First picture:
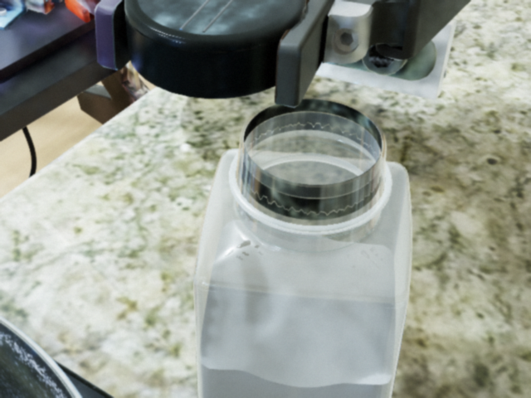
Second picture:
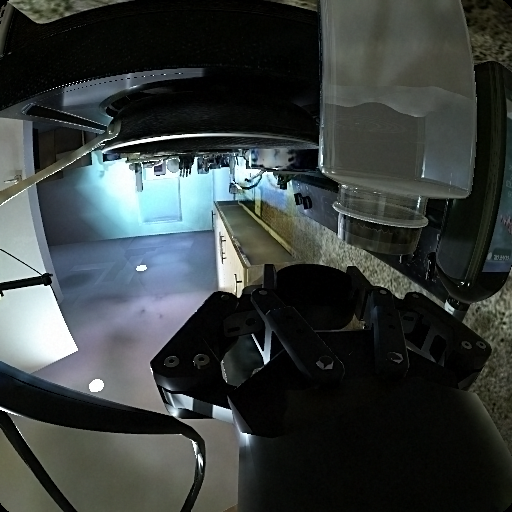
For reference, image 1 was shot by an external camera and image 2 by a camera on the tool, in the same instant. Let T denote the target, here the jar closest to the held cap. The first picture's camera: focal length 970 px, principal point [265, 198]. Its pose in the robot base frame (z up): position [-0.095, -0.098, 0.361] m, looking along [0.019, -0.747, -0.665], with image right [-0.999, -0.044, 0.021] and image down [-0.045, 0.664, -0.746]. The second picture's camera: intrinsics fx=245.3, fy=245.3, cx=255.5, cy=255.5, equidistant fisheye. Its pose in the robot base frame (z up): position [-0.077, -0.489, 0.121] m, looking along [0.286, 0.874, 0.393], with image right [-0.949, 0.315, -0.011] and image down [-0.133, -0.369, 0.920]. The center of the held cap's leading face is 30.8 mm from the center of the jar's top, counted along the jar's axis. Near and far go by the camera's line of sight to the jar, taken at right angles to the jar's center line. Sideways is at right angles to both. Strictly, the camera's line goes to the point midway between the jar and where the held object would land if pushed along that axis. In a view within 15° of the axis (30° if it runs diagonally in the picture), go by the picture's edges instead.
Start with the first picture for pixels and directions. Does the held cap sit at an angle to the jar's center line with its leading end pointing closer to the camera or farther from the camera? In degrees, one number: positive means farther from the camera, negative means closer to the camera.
-1
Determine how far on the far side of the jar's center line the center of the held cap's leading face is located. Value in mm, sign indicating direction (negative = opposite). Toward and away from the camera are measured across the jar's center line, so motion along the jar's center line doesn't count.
5.1
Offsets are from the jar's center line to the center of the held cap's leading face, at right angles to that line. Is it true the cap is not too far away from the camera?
No
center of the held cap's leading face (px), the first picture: [216, 49]
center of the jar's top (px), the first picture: [312, 139]
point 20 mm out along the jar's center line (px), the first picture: [316, 90]
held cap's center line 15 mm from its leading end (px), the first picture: [215, 7]
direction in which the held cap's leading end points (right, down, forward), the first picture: [-0.01, 0.76, 0.65]
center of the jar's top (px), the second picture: [376, 238]
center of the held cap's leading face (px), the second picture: [316, 281]
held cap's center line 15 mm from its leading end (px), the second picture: [313, 302]
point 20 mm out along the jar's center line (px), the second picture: [370, 270]
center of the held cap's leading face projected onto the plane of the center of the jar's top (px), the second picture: [322, 233]
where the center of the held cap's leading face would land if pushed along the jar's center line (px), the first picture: [217, 127]
